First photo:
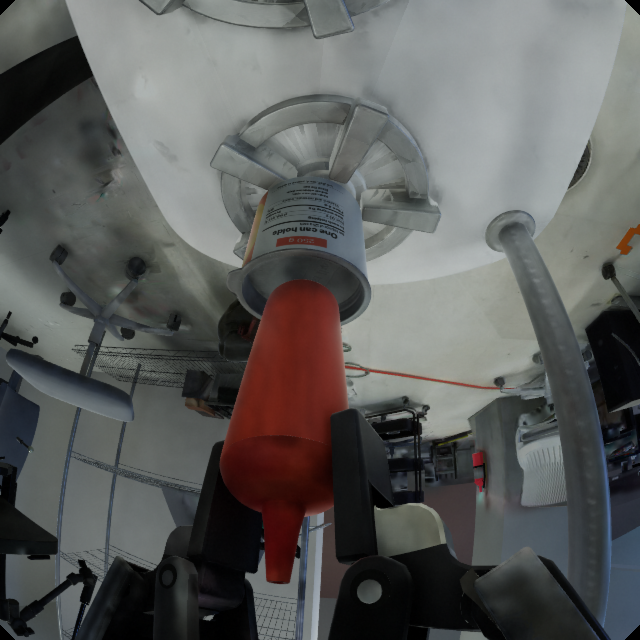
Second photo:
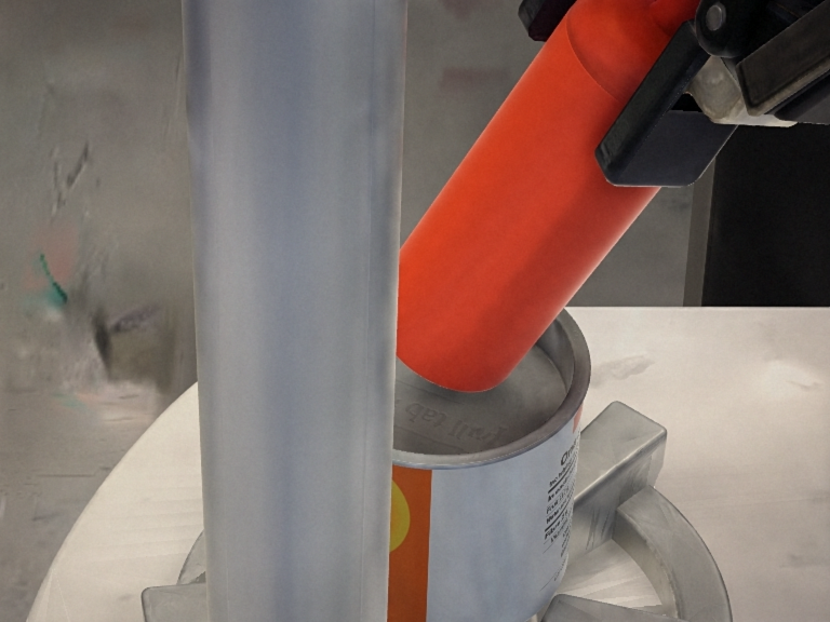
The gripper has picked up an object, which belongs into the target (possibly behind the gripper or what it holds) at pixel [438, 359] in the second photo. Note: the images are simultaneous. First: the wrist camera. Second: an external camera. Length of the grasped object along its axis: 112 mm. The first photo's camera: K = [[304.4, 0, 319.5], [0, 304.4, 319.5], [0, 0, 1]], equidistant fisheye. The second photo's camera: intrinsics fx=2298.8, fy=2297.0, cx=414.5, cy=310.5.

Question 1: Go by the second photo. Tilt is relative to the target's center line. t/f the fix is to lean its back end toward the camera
false

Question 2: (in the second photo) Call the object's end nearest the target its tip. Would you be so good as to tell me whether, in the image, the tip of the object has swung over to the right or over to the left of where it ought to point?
It has swung 27° over to the left.

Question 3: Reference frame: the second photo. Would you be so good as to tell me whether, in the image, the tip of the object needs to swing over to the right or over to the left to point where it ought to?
It needs to swing 27° over to the right.
